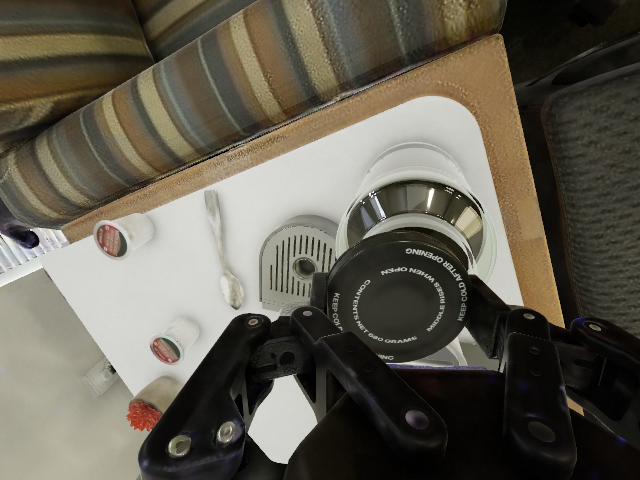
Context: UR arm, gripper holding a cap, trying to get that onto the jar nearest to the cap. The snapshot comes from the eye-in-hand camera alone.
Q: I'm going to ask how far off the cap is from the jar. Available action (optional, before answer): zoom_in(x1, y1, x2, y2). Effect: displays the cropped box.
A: zoom_in(270, 140, 560, 430)
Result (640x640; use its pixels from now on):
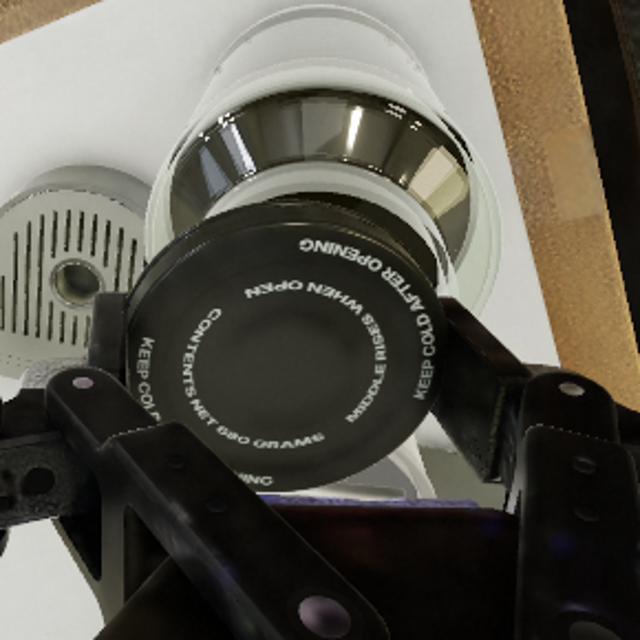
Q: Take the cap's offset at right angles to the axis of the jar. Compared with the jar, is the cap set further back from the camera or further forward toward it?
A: Further back
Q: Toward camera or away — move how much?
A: 3 mm toward the camera.
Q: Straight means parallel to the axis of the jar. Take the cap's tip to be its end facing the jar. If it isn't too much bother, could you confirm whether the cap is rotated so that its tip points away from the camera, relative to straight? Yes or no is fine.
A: No
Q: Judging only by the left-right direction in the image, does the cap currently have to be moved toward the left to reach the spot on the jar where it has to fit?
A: No
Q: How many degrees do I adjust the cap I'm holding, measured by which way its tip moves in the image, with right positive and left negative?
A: 13°
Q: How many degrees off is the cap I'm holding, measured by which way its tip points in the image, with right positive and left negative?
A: -13°
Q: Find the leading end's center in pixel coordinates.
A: [275, 344]
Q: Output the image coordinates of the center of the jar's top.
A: [313, 308]
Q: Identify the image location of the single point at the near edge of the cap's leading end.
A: [279, 198]
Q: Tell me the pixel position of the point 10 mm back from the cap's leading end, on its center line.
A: [284, 371]
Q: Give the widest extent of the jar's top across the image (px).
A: 278
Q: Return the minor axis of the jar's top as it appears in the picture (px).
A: 235
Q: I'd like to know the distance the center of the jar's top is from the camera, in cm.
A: 17.3 cm
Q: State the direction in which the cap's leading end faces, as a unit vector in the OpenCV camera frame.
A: [0.02, -0.41, 0.91]
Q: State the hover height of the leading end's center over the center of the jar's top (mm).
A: 12
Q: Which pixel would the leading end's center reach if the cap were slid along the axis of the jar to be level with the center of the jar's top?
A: [277, 315]
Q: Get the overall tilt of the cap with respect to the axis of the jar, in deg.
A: 13
